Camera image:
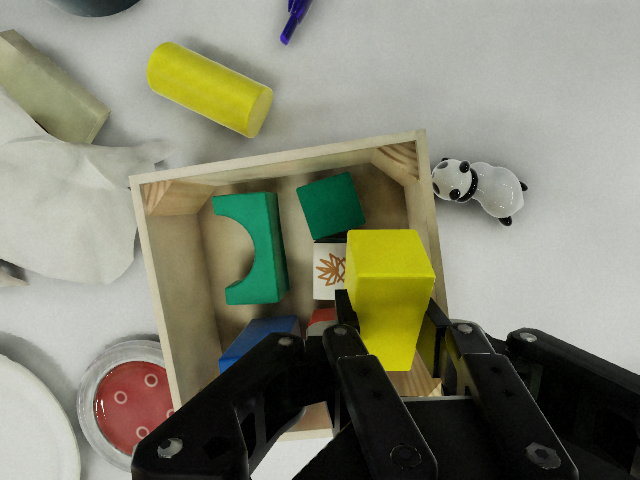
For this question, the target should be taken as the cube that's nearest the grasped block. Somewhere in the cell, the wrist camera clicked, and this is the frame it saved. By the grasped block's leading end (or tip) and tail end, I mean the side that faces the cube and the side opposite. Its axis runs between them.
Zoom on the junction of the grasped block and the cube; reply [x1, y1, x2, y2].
[300, 170, 520, 390]
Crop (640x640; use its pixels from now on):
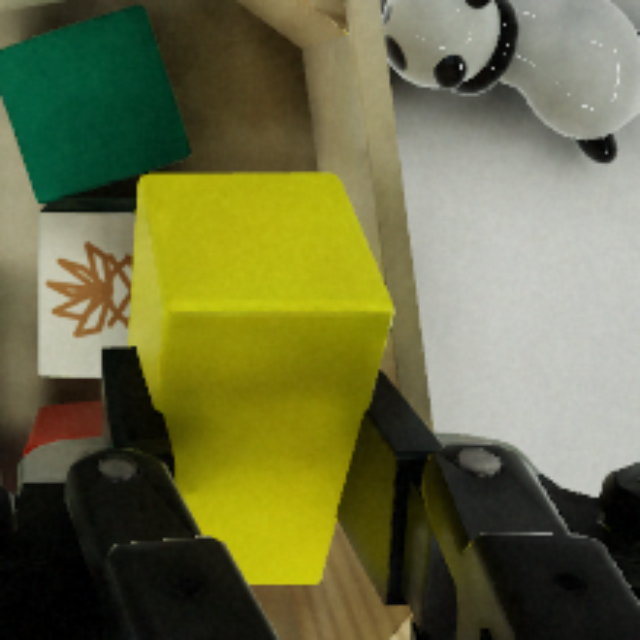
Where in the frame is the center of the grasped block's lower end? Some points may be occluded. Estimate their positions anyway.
(219, 320)
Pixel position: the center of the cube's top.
(121, 297)
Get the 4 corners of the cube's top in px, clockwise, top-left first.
(36, 209), (211, 212), (207, 384), (34, 378)
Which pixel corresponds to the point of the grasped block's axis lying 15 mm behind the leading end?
(232, 391)
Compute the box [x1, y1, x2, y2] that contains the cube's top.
[34, 209, 211, 384]
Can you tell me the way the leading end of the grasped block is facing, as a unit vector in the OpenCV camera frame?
[-0.02, -0.62, 0.78]
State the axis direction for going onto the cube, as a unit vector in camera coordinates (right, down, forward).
[0.09, -0.10, 0.99]
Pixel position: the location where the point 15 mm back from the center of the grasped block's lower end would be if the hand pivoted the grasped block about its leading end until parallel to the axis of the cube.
(225, 342)
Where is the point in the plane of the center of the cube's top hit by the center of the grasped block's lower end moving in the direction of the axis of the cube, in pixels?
(213, 299)
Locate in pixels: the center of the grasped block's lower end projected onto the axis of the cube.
(118, 318)
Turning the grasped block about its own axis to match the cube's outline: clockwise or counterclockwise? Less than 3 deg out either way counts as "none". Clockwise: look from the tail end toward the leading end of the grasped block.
none
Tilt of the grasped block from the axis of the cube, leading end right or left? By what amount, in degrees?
5 deg left
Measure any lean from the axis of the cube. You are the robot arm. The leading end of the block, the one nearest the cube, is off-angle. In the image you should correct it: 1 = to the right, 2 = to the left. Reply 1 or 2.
1
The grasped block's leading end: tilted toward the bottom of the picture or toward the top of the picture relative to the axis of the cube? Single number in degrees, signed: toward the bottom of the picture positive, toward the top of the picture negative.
-32
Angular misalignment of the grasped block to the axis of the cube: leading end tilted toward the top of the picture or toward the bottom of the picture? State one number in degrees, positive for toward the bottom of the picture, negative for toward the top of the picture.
-32
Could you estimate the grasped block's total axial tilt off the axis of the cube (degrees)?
33
